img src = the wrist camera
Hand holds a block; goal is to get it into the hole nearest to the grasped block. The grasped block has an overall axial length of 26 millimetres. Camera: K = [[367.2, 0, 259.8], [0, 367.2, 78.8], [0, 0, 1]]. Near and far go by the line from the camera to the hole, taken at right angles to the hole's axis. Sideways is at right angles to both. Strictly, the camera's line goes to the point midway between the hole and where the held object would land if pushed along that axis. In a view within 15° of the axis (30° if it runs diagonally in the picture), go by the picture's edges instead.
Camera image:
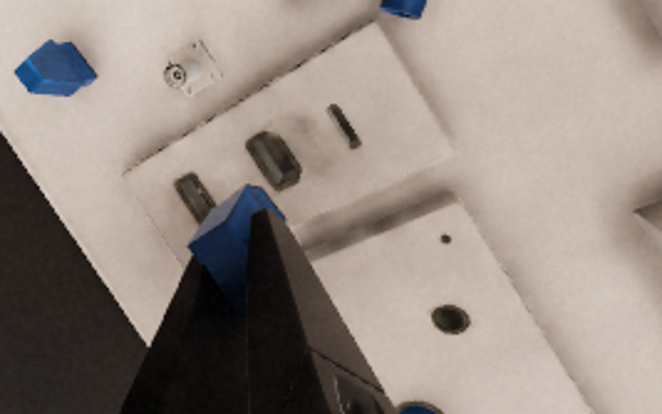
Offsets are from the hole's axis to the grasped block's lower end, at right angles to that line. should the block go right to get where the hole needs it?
no
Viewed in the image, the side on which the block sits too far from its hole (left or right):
Right
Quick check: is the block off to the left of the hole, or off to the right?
It's off to the right.
